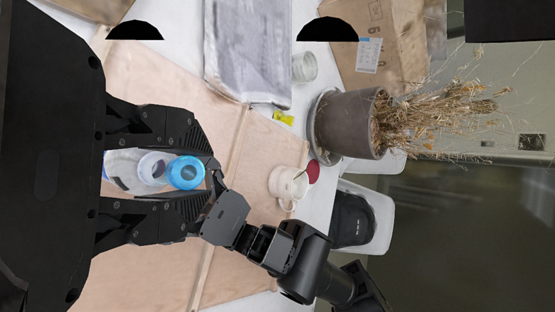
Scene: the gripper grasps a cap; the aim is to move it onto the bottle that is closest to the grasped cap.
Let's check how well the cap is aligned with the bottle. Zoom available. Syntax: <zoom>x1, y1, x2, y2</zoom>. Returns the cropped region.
<zoom>110, 130, 210, 230</zoom>
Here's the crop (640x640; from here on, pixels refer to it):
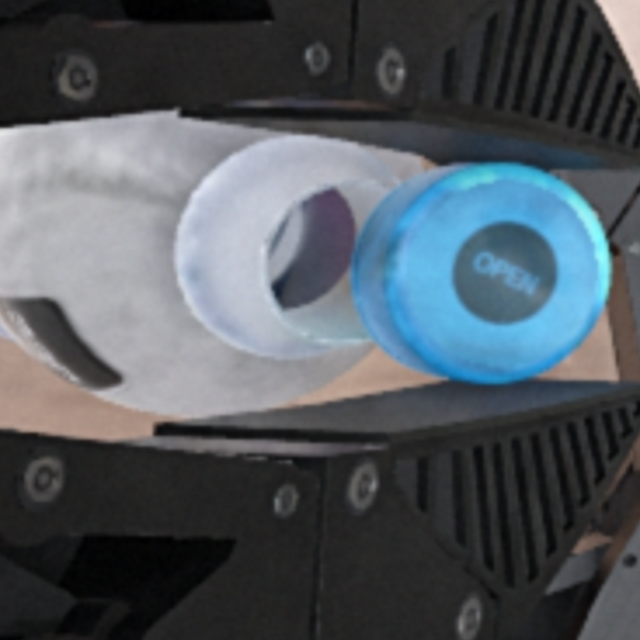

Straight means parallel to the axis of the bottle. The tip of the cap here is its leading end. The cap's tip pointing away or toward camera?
away

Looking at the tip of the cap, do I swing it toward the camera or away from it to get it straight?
Toward

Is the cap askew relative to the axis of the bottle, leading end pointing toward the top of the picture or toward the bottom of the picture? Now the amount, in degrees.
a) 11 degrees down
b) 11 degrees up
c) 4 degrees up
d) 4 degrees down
d

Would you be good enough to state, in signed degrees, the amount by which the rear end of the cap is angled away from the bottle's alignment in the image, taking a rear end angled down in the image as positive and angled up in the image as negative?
-4°

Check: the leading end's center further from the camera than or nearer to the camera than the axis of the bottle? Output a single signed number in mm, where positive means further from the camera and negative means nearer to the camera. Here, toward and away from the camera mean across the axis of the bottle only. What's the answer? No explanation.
12.8

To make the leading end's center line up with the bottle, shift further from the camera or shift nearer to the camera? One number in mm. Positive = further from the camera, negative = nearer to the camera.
-12.8

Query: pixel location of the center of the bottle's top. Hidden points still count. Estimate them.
[349, 260]

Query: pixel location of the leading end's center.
[466, 270]

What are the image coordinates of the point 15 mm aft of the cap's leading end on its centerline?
[501, 272]

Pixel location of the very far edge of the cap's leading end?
[567, 299]

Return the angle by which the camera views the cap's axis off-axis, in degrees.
17 degrees

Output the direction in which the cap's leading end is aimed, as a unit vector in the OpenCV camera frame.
[-0.64, 0.04, 0.76]

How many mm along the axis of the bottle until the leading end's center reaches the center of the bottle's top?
7.6 mm

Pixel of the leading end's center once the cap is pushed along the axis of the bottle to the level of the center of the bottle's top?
[441, 263]
